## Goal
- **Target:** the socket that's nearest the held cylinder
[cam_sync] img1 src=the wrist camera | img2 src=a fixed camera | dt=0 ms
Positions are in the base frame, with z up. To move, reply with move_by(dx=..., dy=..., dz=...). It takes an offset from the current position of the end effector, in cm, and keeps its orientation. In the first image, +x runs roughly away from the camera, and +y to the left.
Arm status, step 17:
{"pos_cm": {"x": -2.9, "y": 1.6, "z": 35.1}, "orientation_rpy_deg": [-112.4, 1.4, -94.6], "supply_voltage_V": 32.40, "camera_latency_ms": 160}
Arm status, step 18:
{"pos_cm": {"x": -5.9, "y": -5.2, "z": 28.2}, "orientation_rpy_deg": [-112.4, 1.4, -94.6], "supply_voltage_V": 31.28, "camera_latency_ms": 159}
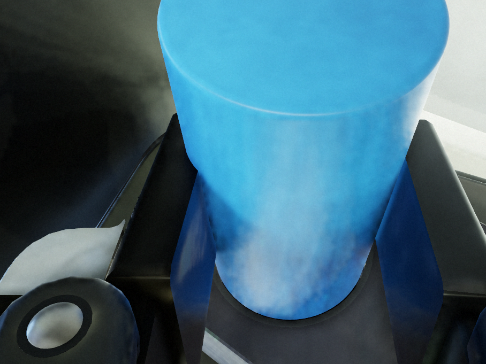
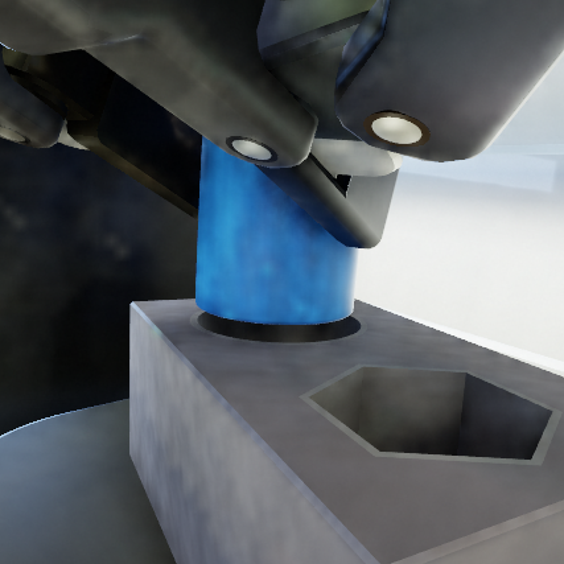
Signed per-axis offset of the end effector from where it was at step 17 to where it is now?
{"x": -3.0, "y": -6.8, "z": -6.9}
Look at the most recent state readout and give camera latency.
159 ms
